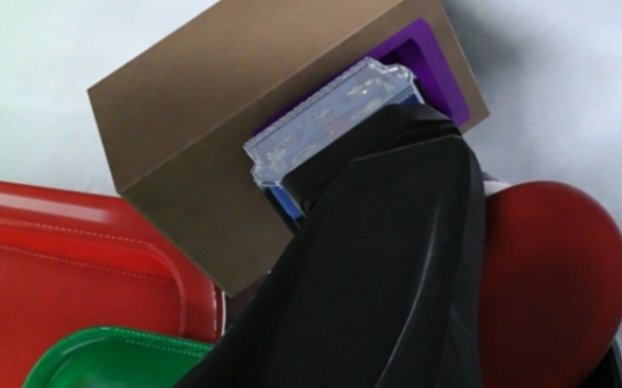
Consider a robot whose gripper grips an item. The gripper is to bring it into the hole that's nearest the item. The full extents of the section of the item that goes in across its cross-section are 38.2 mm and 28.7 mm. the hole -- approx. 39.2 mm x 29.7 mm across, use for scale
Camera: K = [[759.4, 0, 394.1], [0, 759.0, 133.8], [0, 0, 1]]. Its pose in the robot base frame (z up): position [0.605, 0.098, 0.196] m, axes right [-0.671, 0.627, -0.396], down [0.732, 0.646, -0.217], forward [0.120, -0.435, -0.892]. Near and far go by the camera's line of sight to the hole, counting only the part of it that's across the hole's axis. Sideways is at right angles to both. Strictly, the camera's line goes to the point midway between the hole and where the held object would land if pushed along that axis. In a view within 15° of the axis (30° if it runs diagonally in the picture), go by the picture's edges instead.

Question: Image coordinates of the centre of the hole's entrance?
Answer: (368, 125)

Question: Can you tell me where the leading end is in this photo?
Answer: (337, 148)

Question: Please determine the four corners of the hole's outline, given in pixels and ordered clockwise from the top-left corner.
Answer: (269, 132), (412, 33), (455, 118), (327, 208)

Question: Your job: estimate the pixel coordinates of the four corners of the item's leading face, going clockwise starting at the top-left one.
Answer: (241, 145), (368, 55), (422, 150), (308, 237)

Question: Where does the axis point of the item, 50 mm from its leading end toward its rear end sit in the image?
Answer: (449, 246)

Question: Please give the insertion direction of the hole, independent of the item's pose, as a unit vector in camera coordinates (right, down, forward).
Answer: [-0.44, -0.52, 0.73]

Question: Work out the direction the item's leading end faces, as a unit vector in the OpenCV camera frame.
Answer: [-0.43, -0.31, 0.85]

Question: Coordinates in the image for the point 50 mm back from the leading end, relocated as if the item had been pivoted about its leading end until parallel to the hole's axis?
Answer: (448, 302)

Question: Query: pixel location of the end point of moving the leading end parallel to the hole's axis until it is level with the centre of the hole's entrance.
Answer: (322, 126)

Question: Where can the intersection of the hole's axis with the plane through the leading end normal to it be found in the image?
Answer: (385, 145)

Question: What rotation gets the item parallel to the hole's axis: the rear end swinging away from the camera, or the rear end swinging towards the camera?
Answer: Away

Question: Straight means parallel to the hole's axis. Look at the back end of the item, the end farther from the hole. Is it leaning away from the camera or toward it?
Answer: Toward it

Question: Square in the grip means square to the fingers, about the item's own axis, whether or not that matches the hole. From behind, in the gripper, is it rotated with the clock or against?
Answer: with

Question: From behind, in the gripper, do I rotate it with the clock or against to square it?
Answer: against

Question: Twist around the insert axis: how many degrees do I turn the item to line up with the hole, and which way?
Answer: 2°, counterclockwise

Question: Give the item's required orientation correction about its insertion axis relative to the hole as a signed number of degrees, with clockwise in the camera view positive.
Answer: -2°

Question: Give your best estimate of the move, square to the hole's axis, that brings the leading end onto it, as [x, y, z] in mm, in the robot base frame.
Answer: [-6.6, 3.7, -9.3]

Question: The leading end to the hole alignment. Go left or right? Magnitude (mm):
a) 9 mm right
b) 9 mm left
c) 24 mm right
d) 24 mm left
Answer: a

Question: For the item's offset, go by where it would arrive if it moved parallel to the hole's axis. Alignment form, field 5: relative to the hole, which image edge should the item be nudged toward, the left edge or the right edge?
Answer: Right edge

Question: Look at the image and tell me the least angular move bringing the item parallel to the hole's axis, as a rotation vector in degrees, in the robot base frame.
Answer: [-10, 3, -9]

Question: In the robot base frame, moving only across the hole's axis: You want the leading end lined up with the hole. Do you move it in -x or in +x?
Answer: -x

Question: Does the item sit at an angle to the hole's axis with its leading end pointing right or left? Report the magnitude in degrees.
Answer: Left, 7 deg

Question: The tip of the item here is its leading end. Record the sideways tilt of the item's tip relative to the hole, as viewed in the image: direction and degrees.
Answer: Left, 7°

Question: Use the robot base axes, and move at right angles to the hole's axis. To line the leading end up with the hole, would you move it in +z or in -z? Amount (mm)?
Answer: -z, 9 mm

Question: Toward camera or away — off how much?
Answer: 8 mm toward the camera.

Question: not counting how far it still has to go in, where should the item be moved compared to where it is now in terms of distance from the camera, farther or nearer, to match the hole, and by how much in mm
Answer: farther, 8 mm
